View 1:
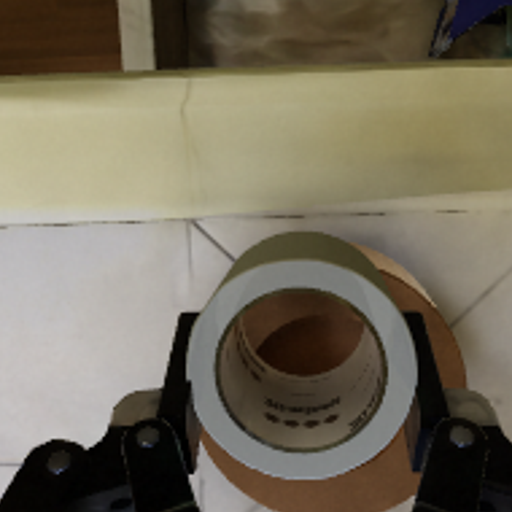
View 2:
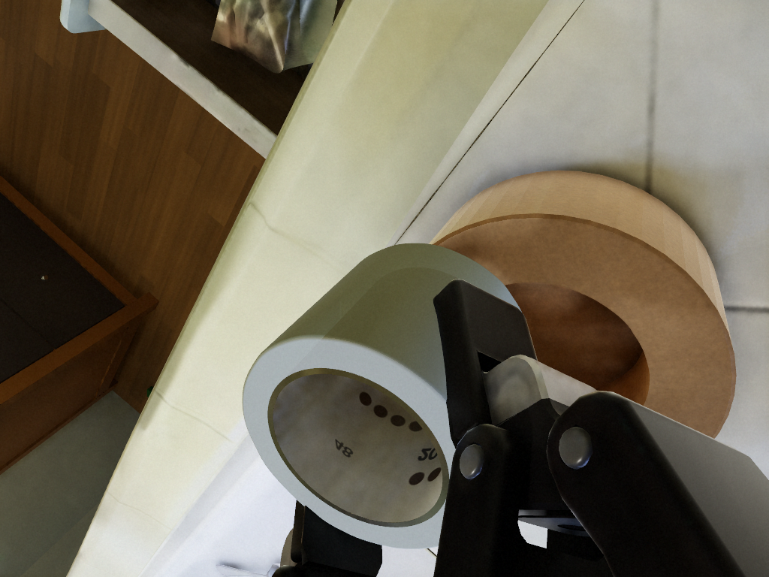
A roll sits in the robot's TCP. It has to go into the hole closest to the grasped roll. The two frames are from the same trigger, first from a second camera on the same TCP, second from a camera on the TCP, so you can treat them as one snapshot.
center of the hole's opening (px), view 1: (326, 395)
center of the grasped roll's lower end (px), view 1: (303, 317)
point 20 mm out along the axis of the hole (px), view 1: (326, 421)
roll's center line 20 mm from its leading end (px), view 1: (302, 337)
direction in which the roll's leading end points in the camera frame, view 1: [0.05, -0.13, 0.99]
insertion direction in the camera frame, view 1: [0.07, -0.14, 0.99]
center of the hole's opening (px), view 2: (538, 371)
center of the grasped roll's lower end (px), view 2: (428, 335)
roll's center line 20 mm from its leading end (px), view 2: (402, 376)
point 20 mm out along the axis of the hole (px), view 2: (525, 416)
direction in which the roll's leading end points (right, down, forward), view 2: [0.40, -0.45, 0.80]
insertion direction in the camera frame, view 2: [0.40, -0.46, 0.79]
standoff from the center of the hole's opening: 12.0 mm
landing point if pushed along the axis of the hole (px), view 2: (442, 314)
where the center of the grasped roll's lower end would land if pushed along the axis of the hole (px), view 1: (304, 307)

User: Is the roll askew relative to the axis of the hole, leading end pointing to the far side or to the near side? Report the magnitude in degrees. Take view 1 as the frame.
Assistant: 1° to the far side

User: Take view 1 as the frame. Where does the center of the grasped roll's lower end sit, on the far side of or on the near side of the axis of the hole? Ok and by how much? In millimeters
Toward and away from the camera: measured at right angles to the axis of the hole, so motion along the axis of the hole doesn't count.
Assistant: 31.4 mm to the near side

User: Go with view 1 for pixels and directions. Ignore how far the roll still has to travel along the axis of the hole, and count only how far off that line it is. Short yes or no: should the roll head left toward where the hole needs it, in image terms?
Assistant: No

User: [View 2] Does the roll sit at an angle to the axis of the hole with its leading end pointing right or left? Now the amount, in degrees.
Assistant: 0°

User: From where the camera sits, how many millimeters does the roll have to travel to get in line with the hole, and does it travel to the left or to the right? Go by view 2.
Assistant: 32.1 mm, to the right

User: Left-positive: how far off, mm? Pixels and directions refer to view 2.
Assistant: 32.1 mm

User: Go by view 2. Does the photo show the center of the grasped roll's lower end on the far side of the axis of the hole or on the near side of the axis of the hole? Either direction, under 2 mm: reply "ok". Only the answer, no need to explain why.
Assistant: near side

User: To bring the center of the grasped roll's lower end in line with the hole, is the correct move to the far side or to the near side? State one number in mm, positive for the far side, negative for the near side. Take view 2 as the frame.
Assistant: 4.6
